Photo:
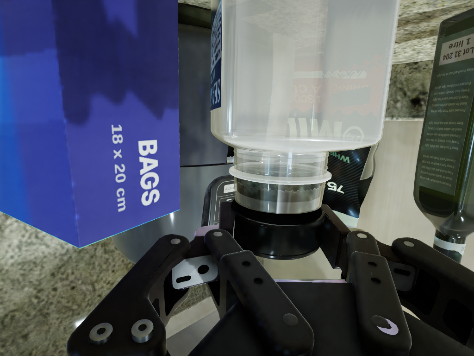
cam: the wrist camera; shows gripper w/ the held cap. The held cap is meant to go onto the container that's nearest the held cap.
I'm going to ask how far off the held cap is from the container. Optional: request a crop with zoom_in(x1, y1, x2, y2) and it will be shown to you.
zoom_in(200, 130, 360, 290)
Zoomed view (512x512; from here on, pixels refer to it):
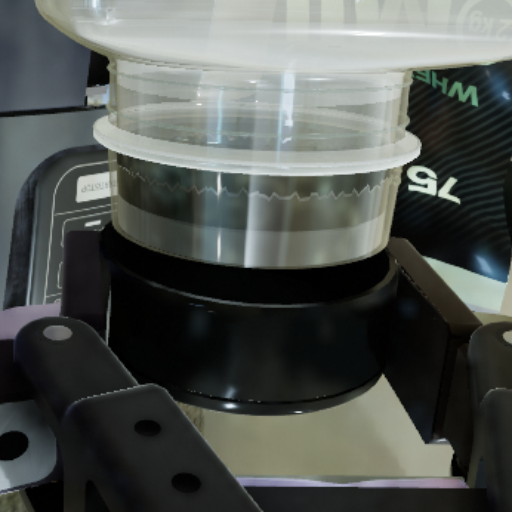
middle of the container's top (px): (247, 223)
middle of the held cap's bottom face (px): (244, 244)
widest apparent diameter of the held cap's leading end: 303 px
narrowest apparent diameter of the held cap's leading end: 108 px
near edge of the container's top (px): (244, 268)
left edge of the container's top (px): (111, 214)
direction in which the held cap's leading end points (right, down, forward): [0.04, -0.96, -0.26]
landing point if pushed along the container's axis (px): (246, 217)
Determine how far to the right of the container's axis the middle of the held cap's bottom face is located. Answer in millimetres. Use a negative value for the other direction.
-0.2
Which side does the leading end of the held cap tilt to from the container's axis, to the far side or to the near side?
near side
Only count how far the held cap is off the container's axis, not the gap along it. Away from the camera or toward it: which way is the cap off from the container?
away
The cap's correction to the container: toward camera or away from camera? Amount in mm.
Toward camera, 3.9 mm.
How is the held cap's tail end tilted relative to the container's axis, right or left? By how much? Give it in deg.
left, 1°
